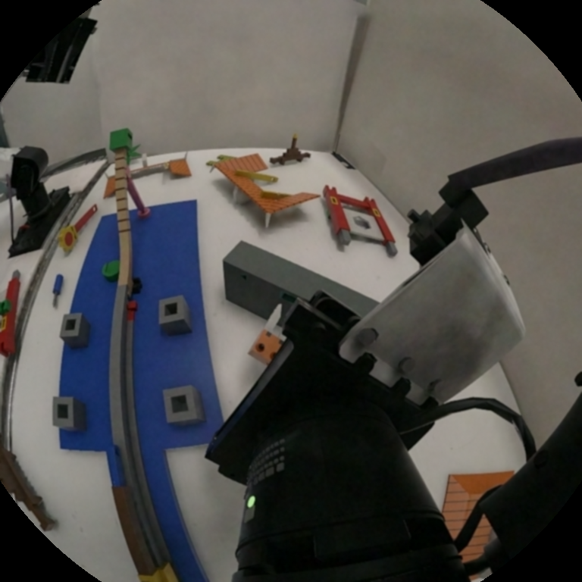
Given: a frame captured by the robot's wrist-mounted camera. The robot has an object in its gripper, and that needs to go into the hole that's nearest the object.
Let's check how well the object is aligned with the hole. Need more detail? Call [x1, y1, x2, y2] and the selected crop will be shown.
[220, 270, 330, 380]
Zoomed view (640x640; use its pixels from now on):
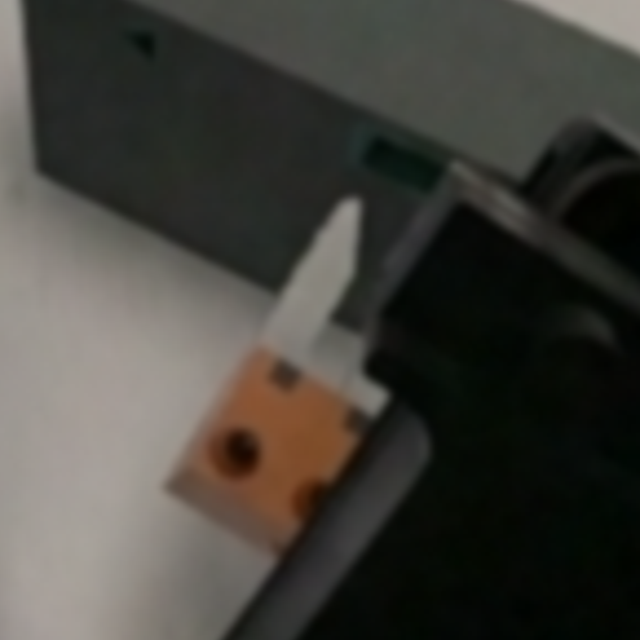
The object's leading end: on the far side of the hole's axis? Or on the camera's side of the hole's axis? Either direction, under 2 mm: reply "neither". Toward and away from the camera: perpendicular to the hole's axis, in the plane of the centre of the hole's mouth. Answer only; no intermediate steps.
neither
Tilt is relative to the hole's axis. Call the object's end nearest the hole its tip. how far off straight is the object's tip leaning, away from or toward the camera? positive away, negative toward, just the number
-5°
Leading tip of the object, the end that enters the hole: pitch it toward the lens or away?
Away
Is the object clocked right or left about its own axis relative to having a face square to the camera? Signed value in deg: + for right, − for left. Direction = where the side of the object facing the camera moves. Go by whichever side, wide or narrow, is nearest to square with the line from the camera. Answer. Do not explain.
+8
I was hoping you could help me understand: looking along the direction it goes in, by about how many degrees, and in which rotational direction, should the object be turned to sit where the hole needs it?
16° counterclockwise
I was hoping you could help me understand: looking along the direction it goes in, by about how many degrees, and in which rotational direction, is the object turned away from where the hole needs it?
16° clockwise
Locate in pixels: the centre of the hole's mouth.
[432, 179]
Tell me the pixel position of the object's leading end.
[398, 237]
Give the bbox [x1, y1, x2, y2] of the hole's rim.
[358, 128, 510, 229]
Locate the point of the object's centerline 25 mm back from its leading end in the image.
[324, 368]
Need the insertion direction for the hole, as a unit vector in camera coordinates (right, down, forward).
[0.41, -0.68, 0.61]
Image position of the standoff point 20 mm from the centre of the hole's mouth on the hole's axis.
[379, 272]
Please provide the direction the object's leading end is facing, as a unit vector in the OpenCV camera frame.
[0.43, -0.72, 0.54]
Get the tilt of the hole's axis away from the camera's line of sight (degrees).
54
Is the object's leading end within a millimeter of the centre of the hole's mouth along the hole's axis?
no
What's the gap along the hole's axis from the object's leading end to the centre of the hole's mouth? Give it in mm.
12.5 mm
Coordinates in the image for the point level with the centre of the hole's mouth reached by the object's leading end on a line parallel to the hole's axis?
[431, 180]
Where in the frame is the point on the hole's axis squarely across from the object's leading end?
[399, 236]
